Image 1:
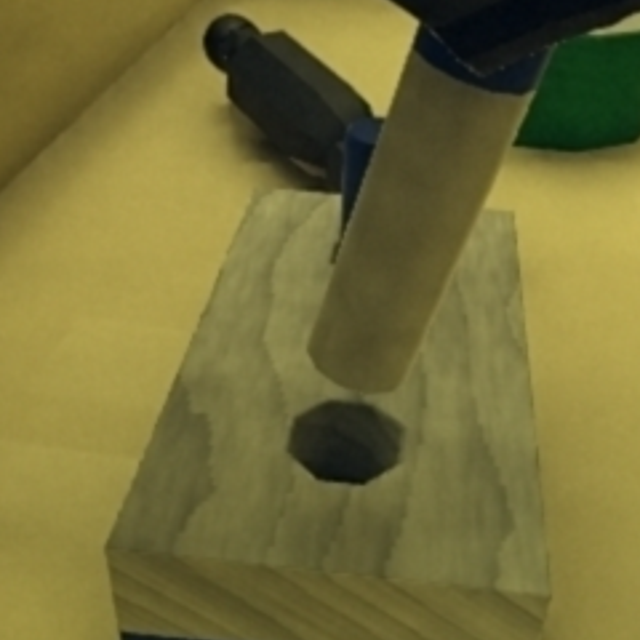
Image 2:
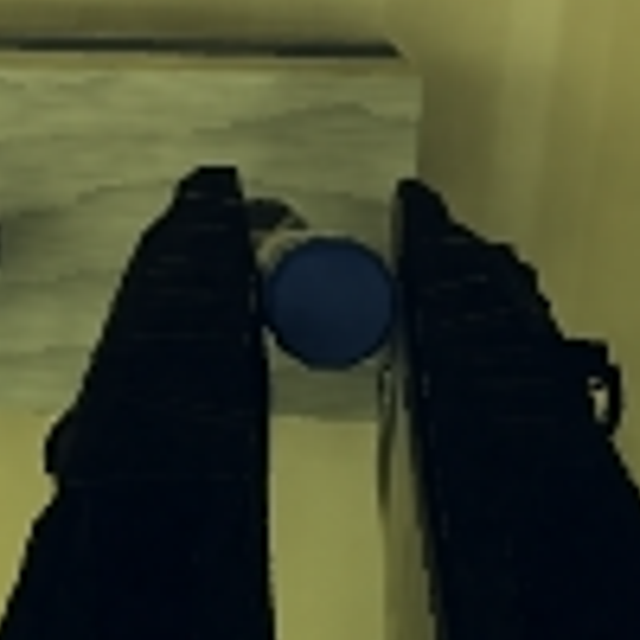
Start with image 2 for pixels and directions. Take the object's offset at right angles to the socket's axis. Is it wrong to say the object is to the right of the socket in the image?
No
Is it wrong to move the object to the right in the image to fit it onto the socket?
Yes
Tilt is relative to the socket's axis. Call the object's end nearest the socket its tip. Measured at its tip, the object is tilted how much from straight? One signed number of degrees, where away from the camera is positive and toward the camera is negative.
+14°
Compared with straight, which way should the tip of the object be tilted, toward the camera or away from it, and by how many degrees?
Toward the camera, 14°
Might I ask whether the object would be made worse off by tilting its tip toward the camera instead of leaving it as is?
No
